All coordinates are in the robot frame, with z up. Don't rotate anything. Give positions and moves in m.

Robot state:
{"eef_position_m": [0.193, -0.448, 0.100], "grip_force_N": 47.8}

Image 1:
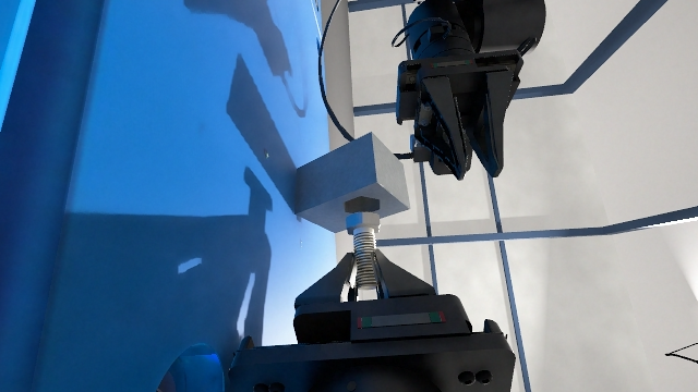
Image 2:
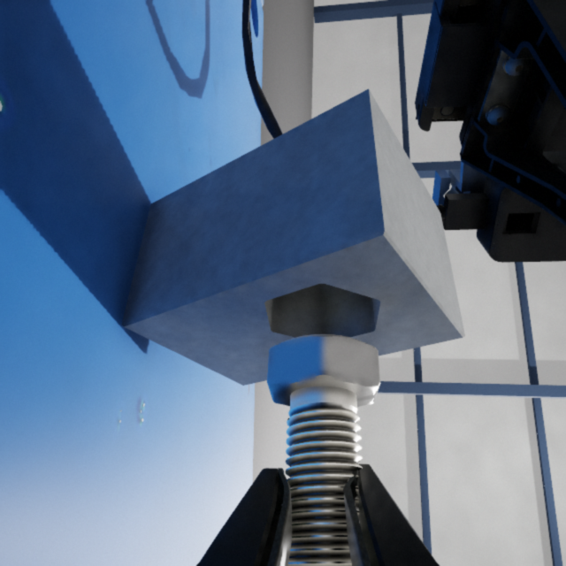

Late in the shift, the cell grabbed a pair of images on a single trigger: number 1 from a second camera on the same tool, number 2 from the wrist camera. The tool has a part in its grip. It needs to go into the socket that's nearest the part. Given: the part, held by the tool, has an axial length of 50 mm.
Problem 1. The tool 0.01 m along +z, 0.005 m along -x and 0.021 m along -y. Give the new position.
[0.188, -0.469, 0.110]
